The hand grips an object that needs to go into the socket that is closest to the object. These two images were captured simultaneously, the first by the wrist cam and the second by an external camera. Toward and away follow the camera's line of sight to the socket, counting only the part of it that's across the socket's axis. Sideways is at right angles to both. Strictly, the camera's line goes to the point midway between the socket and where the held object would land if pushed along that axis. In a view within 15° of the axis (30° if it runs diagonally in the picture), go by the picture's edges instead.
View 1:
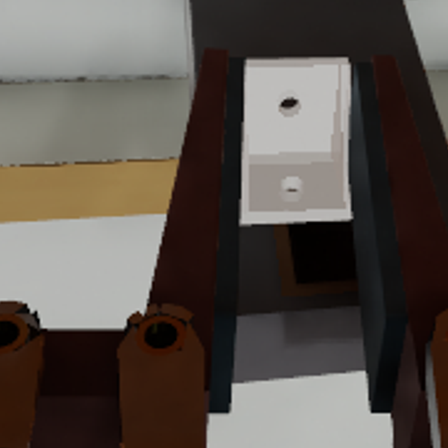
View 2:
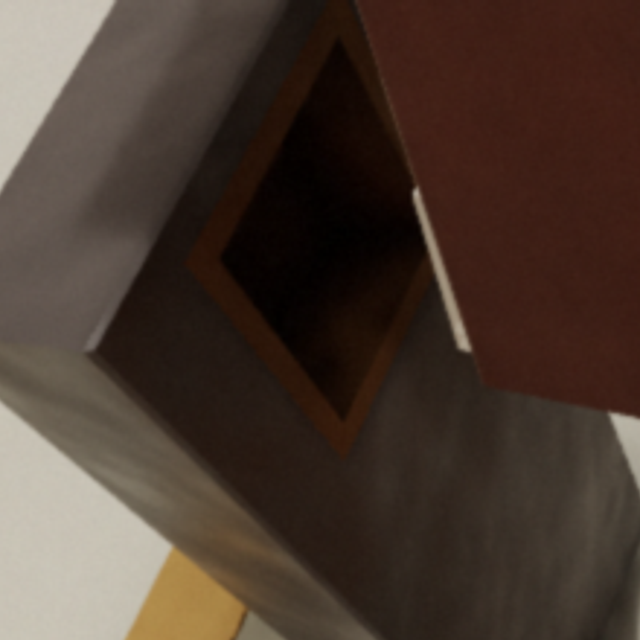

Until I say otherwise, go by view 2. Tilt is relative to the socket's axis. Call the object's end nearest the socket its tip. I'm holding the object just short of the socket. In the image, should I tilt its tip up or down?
Down
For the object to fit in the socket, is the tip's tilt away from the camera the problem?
No
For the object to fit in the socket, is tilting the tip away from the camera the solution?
Yes
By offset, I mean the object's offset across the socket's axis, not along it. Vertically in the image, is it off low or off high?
High
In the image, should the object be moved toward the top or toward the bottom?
Bottom
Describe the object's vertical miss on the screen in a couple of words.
Too far up
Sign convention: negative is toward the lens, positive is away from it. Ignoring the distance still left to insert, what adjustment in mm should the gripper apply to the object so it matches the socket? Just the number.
-11.4
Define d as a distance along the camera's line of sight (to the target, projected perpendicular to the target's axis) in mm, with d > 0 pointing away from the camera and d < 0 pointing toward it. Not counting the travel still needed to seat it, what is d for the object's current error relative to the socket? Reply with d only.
11.4
